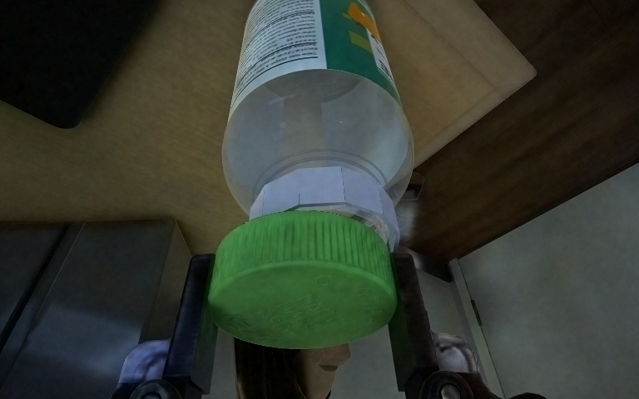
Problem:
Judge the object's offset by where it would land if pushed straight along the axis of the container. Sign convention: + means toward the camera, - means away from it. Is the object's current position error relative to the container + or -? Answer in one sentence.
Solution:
The error is -.
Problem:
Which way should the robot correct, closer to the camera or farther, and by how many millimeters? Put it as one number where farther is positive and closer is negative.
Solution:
-2.9 mm
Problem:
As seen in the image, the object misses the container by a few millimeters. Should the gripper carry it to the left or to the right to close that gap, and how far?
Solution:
To the right, 7.4 mm
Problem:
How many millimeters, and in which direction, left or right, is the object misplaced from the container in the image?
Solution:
7.4 mm, left
